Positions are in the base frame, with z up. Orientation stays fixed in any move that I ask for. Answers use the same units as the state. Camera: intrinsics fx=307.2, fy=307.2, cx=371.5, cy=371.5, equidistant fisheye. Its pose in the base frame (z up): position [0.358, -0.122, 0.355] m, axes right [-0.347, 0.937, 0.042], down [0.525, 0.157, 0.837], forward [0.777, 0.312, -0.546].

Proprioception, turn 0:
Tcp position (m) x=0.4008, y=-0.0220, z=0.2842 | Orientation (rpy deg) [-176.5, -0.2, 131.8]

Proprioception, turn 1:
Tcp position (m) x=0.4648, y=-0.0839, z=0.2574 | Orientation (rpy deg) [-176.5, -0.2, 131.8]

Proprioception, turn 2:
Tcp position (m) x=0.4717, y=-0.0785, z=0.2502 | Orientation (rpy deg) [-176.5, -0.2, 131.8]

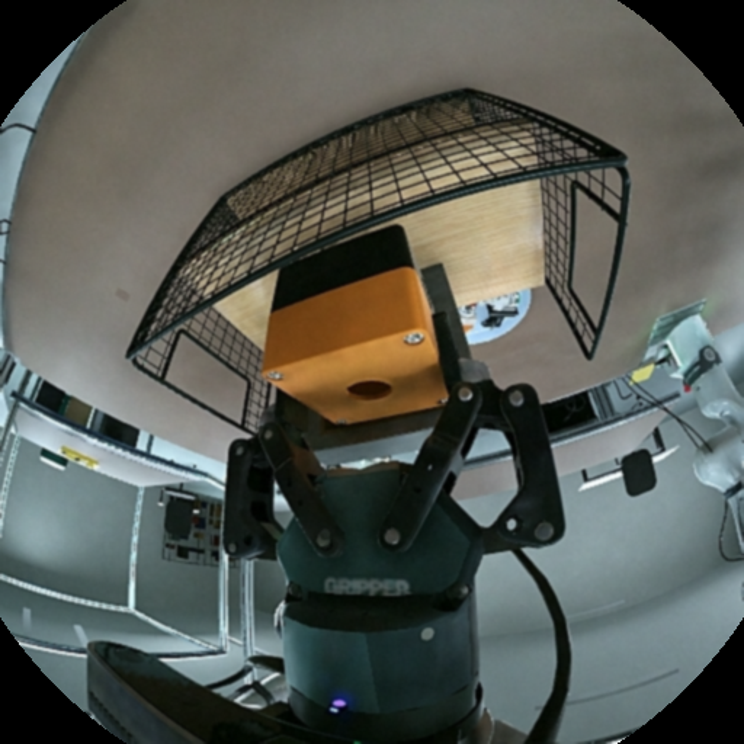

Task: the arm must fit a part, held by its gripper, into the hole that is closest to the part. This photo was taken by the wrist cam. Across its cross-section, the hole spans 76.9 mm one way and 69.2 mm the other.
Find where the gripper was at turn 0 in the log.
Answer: x=0.4008, y=-0.0220, z=0.2842
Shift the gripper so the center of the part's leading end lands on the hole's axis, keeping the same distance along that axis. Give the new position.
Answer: x=0.4788, y=-0.0860, z=0.2466
